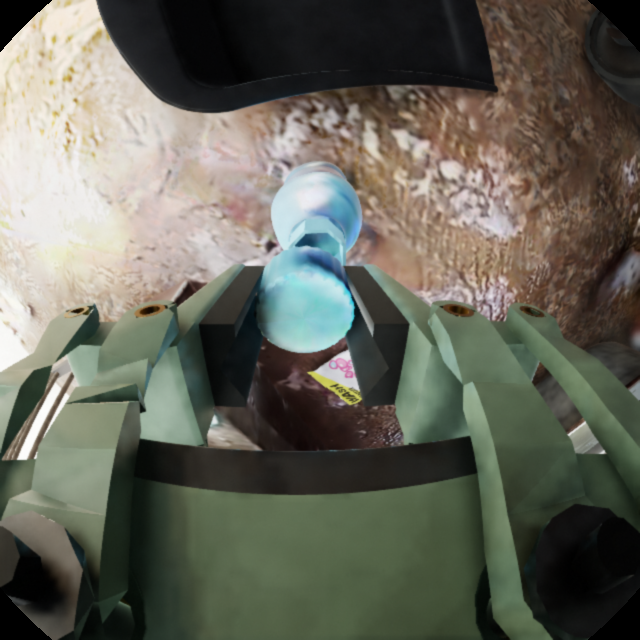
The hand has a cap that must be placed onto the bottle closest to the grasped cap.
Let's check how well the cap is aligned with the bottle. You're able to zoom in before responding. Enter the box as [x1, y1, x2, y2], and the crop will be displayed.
[230, 210, 380, 360]
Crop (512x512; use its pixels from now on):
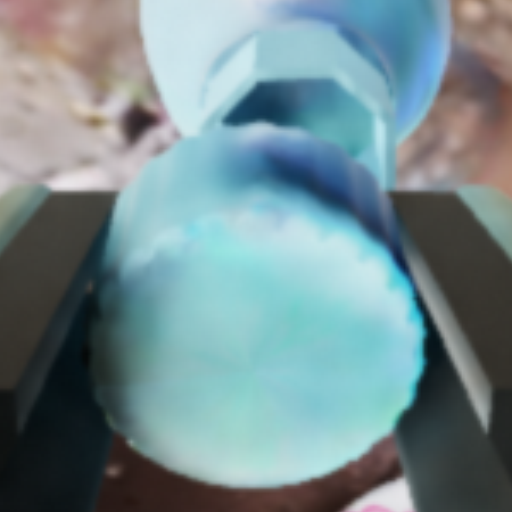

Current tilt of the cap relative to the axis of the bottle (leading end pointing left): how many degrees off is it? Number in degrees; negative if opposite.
+1

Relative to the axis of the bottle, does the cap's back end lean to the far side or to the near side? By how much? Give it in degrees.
0°
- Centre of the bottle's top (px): [299, 159]
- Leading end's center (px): [254, 259]
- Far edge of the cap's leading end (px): [256, 379]
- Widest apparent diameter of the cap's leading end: 300 px
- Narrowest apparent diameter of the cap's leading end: 259 px
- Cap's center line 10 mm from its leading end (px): [254, 311]
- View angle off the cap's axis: 30°
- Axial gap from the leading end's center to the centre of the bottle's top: 0.025 m
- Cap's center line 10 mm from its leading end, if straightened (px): [252, 311]
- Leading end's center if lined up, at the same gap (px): [303, 258]
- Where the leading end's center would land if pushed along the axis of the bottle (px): [259, 160]
